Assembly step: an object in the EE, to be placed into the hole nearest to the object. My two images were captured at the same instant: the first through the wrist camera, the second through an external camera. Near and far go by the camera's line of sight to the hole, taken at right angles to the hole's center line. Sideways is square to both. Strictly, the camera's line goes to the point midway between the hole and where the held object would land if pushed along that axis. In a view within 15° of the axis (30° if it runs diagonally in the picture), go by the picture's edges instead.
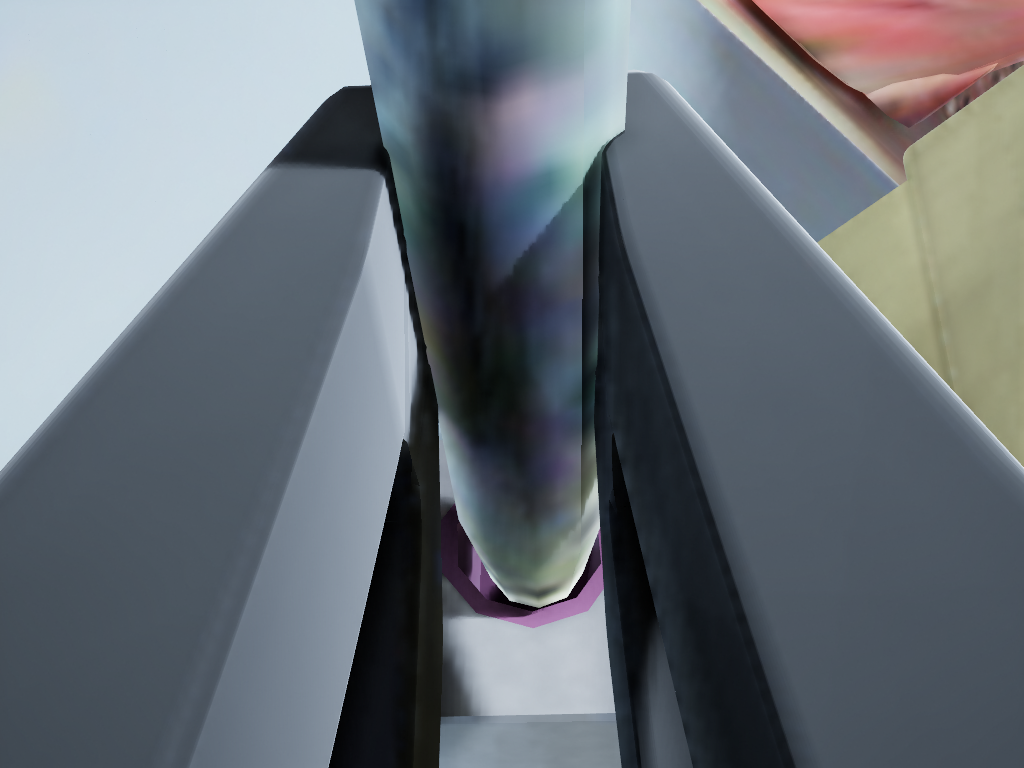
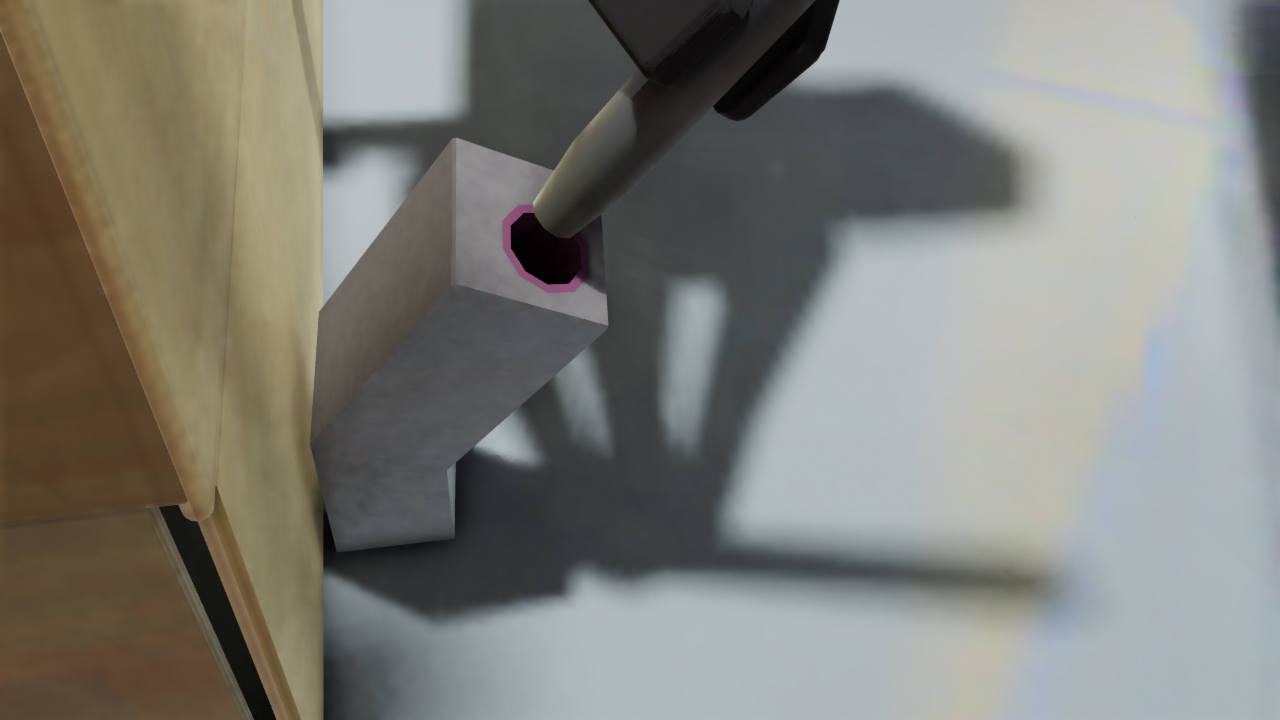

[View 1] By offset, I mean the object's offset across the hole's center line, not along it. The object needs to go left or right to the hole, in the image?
Left
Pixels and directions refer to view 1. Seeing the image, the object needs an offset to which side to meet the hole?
The left
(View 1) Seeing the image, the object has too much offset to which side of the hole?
The right
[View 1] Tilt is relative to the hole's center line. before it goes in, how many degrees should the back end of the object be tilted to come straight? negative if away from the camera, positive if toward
-8.3°
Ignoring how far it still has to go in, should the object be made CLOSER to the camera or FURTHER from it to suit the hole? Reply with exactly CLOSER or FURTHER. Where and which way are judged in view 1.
FURTHER
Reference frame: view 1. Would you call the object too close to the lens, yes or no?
Yes
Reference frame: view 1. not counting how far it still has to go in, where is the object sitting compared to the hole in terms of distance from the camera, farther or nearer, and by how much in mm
nearer, 2.9 mm
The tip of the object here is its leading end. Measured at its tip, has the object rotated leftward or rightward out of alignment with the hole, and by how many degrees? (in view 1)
Rightward, 3.9°
